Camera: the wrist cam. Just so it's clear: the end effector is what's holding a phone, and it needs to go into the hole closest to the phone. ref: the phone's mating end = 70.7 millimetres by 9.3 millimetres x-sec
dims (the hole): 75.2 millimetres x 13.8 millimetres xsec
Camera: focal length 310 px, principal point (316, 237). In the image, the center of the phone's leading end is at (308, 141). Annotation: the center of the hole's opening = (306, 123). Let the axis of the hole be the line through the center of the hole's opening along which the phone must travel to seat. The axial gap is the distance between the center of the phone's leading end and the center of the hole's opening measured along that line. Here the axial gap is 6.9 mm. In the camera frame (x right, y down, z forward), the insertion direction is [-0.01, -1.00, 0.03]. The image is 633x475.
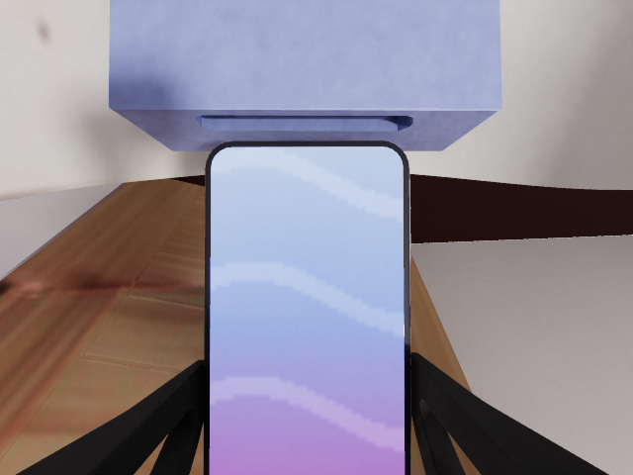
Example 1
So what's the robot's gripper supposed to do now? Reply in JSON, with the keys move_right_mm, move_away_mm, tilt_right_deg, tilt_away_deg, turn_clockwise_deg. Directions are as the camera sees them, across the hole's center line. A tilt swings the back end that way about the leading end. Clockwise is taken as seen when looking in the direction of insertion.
{"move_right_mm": -0.5, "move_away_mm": 1.5, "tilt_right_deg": 1, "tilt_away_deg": -1, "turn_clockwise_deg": 2}
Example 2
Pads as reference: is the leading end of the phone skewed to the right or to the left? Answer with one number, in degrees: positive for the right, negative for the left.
0
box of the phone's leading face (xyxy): [220, 138, 393, 145]
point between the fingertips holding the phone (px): (307, 370)
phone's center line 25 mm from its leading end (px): (307, 213)
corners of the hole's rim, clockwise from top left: (191, 115), (417, 115), (405, 131), (205, 130)
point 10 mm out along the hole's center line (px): (306, 151)
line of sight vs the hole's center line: 68 degrees
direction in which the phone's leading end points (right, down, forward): [0.00, -1.00, 0.02]
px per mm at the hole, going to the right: 2.8
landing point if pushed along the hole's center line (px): (307, 122)
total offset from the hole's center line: 2 mm
